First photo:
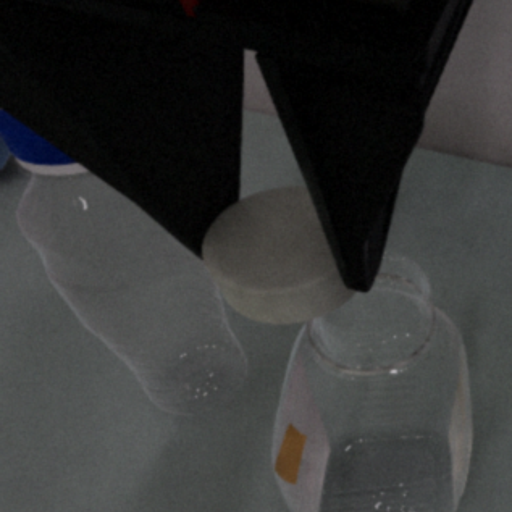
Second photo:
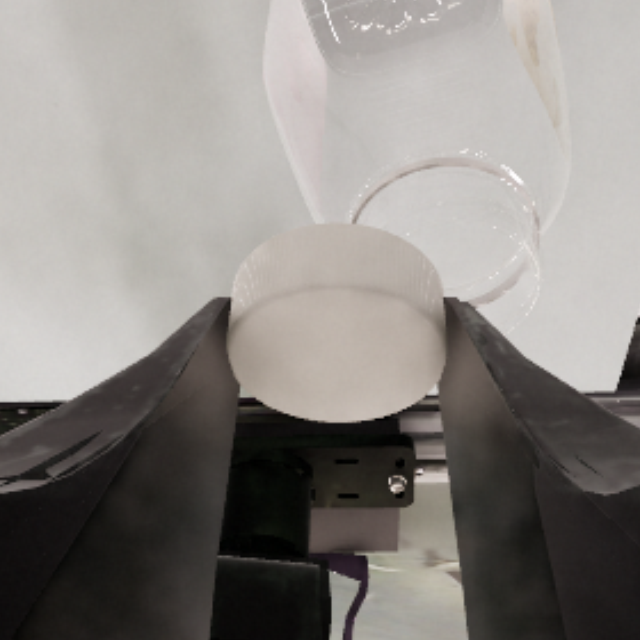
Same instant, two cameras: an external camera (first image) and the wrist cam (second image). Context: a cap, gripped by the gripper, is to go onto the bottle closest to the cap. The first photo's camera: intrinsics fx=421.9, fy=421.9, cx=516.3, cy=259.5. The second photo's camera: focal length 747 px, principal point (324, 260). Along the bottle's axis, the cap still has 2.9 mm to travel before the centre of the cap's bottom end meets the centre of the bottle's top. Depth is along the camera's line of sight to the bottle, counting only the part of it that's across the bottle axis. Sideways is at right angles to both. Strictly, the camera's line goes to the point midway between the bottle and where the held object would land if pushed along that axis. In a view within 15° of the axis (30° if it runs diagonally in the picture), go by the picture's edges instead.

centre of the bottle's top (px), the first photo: (371, 288)
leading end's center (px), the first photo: (298, 266)
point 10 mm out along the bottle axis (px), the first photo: (369, 267)
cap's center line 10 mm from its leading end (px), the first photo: (290, 245)
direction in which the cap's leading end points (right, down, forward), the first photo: [-0.15, 0.64, 0.76]
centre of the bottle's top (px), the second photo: (450, 290)
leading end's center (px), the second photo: (337, 300)
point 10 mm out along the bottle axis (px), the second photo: (456, 324)
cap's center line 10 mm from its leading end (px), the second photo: (337, 338)
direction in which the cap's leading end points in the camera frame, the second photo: [0.03, -0.70, 0.71]
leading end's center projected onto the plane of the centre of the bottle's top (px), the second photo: (338, 291)
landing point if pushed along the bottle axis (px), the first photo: (300, 272)
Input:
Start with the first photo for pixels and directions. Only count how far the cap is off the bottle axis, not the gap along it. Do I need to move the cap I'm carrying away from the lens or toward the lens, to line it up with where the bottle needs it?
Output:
I need to move it toward the lens.
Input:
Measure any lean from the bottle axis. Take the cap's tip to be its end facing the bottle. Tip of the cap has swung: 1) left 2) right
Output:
2
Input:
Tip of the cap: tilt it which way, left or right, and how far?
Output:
4° to the left
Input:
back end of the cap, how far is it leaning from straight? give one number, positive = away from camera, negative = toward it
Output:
-4°
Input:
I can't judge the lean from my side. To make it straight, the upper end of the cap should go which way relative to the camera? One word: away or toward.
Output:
away
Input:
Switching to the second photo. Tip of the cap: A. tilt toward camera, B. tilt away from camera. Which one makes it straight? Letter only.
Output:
B
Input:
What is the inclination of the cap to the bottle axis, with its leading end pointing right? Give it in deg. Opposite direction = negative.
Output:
1
